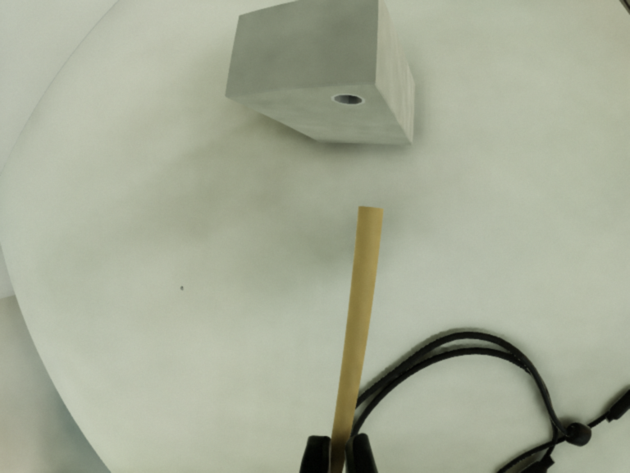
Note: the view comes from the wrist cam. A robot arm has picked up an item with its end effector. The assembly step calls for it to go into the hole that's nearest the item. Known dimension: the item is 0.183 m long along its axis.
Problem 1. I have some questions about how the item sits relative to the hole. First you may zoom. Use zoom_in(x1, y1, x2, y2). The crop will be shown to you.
zoom_in(260, 60, 590, 390)
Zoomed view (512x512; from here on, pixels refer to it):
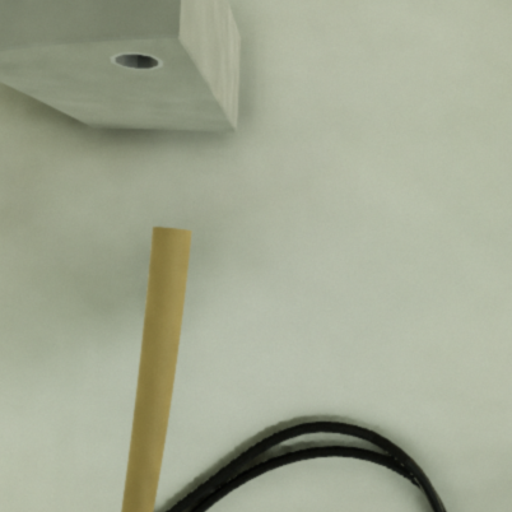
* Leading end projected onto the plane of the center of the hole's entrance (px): [184, 63]
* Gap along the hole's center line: 28.7 mm
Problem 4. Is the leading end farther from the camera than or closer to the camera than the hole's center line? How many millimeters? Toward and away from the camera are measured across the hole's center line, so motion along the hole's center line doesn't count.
Closer, 1.0 mm
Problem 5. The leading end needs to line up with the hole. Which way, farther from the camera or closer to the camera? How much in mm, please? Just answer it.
Farther, 1.0 mm
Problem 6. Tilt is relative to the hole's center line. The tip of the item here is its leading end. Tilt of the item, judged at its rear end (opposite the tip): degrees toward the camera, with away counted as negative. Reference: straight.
3.3°
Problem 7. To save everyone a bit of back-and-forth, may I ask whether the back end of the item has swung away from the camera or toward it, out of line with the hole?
Toward
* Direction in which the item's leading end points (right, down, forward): [0.09, -0.99, -0.05]
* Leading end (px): [172, 229]
